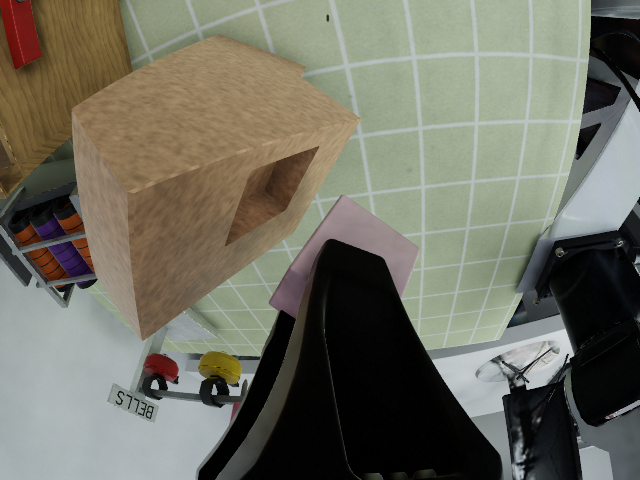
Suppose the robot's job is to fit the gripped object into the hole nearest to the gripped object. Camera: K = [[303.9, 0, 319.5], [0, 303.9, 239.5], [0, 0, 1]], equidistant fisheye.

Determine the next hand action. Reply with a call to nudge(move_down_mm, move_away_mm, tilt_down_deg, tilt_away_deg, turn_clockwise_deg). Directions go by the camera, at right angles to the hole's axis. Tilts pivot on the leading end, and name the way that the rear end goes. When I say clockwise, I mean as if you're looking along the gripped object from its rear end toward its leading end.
nudge(-7.5, 5.7, 8, -8, 13)
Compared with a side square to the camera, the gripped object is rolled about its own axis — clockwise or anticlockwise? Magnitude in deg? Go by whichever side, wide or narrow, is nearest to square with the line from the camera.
clockwise, 32.3°
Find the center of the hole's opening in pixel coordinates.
[272, 194]
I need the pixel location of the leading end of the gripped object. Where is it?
[303, 250]
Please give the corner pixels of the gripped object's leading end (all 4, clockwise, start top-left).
[342, 192], [312, 240], [266, 304], [288, 266]
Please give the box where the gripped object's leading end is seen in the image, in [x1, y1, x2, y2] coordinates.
[266, 192, 342, 304]
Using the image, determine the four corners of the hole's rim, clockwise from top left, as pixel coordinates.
[251, 170], [320, 145], [285, 210], [224, 247]
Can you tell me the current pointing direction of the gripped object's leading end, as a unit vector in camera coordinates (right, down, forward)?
[-0.82, -0.57, 0.00]
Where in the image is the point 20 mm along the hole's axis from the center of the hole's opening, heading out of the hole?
[310, 228]
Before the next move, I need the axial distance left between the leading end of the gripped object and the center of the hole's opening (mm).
24.5 mm
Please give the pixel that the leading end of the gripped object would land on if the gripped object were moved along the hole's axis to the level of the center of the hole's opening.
[254, 206]
